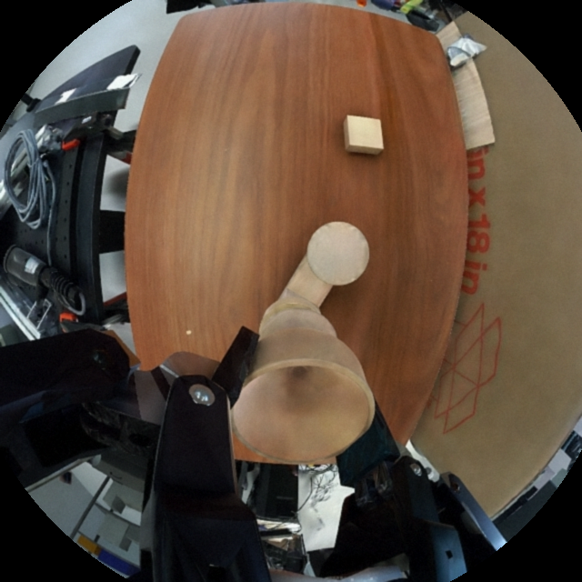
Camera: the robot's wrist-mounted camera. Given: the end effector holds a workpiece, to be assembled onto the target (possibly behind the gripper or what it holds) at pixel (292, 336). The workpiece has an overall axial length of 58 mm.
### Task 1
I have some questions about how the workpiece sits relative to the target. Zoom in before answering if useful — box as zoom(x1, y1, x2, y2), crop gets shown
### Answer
zoom(210, 270, 410, 470)
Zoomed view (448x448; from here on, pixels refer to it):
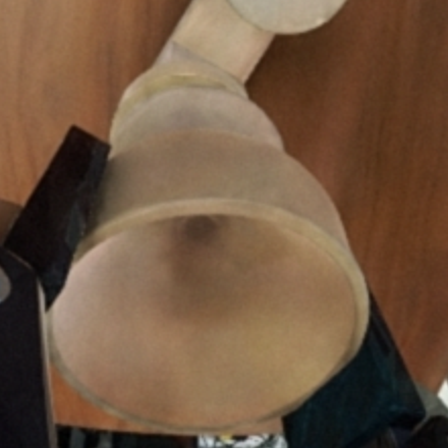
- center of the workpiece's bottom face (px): (196, 167)
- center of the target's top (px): (184, 147)
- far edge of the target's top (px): (186, 213)
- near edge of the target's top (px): (182, 73)
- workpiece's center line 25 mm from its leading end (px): (198, 222)
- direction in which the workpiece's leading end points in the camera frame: [0.01, -0.21, 0.98]
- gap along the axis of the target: 16.0 mm
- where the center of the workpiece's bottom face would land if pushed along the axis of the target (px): (194, 140)
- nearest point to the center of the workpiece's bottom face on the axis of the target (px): (184, 174)
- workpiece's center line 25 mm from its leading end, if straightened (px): (199, 223)
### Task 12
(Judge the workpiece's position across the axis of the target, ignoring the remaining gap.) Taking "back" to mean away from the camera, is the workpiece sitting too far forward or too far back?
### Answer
too far forward
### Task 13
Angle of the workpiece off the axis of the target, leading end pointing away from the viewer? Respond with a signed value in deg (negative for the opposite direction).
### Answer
+1
